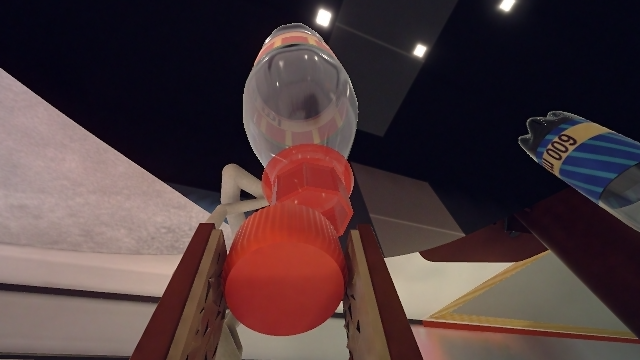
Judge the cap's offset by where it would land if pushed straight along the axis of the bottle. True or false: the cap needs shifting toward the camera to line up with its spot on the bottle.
True

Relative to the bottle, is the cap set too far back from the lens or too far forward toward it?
Too far back from the lens, 6 mm.

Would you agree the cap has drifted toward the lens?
No

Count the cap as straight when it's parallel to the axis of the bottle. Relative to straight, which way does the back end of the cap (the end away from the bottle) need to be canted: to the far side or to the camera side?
Far side

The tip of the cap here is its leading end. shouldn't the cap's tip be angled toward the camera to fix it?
yes

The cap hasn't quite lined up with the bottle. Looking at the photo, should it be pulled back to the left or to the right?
It should be pulled back to the right.

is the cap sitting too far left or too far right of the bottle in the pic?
too far left

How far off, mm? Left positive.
8 mm
